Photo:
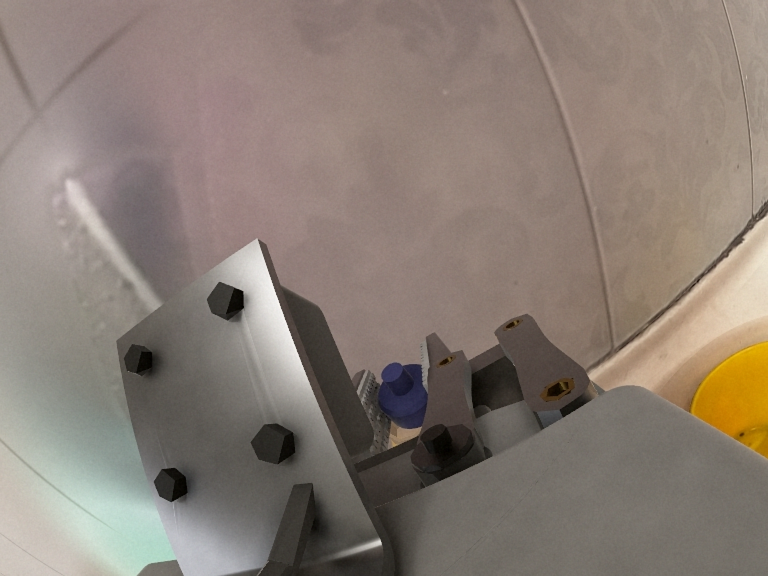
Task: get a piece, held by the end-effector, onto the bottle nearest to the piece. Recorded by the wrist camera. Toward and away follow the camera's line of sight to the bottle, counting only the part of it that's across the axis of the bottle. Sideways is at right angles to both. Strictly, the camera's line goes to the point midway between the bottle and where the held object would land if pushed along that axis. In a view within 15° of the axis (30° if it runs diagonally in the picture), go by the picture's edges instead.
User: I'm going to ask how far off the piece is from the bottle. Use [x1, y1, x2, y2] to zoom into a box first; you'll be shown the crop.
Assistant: [350, 340, 480, 470]
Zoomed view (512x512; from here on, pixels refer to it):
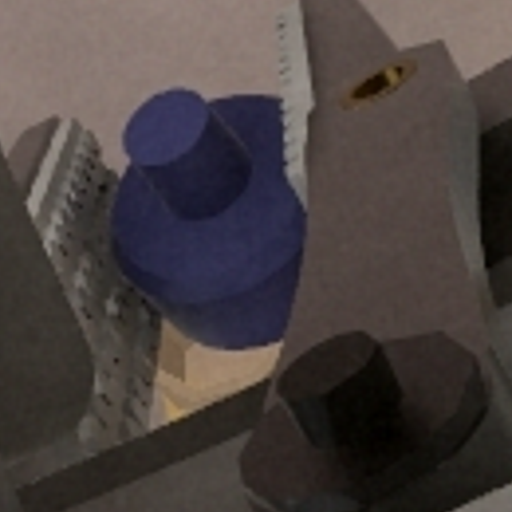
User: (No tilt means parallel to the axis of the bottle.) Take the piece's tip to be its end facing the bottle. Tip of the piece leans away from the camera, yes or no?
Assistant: Yes
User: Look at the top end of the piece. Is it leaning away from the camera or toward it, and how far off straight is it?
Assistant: Toward the camera, 4 degrees
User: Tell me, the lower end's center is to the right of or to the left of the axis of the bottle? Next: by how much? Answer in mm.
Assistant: 8 mm right
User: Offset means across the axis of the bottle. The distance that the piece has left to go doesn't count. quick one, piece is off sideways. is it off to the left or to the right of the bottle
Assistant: to the right
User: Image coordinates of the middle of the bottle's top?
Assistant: (223, 323)
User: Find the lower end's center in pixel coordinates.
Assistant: (260, 245)
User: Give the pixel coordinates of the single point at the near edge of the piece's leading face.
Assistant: (321, 318)
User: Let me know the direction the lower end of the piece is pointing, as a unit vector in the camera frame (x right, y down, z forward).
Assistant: [0.47, 0.71, 0.53]
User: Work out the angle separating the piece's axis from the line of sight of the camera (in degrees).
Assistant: 41
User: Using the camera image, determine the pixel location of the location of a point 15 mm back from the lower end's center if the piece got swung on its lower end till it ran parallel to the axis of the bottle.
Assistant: (196, 158)
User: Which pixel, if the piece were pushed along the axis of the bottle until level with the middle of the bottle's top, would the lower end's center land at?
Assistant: (294, 290)
